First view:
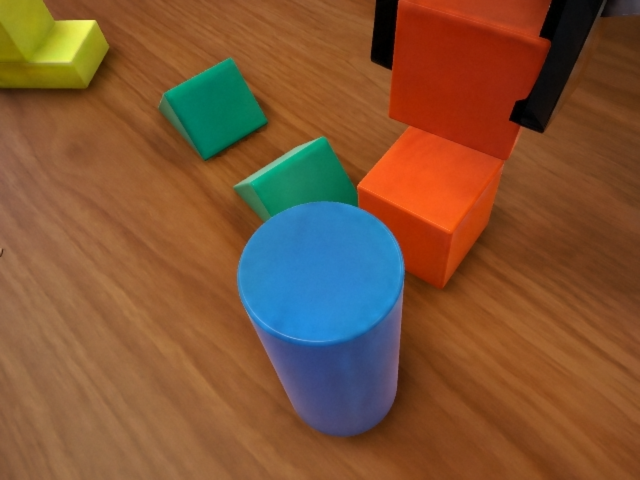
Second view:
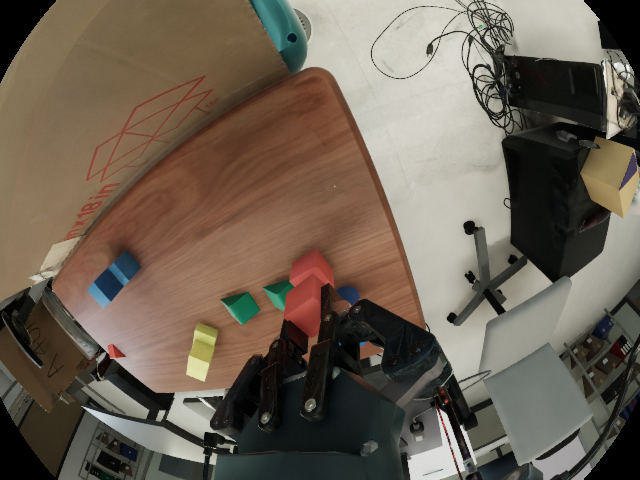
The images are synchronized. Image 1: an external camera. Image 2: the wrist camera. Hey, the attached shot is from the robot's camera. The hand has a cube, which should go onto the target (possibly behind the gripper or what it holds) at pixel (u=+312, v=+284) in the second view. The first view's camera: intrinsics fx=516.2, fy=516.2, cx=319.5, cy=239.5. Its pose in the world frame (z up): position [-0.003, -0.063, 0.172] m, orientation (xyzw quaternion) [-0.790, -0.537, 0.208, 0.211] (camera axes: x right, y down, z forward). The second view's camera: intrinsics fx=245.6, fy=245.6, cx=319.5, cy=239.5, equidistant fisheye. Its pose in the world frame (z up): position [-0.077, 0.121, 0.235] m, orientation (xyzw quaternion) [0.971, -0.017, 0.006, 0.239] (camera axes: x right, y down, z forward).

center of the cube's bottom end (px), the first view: (469, 100)
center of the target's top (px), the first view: (431, 172)
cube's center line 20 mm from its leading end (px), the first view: (488, 24)
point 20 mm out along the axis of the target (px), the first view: (437, 116)
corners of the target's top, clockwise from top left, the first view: (413, 119), (507, 158), (452, 234), (355, 185)
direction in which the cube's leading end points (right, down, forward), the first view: [0.04, 0.55, 0.84]
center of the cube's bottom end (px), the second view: (311, 294)
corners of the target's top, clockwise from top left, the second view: (288, 281), (315, 265), (335, 287), (308, 302)
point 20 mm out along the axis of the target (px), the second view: (311, 299)
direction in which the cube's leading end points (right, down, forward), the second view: [-0.05, -0.42, 0.91]
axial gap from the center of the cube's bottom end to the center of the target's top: 22.3 mm
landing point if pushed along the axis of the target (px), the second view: (312, 277)
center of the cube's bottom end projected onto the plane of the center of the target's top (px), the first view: (458, 164)

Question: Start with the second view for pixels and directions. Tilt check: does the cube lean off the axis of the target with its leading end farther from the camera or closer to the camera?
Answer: farther

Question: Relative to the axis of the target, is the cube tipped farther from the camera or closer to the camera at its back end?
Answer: closer

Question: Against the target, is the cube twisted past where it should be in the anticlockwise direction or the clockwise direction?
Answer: anticlockwise

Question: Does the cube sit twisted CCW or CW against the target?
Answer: It sits twisted 6° CCW.

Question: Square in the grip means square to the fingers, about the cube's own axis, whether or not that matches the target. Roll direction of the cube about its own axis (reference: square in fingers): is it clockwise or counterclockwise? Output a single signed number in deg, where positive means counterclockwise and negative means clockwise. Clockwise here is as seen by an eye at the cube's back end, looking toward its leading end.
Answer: 5

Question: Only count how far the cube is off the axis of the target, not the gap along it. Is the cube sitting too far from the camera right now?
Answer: No

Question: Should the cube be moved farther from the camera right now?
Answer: Yes

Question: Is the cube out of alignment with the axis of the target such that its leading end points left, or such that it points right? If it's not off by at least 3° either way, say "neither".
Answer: neither

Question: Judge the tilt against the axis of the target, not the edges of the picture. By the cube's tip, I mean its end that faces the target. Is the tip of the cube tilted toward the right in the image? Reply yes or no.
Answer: no

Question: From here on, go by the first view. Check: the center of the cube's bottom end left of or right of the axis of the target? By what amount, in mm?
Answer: right, 6.8 mm
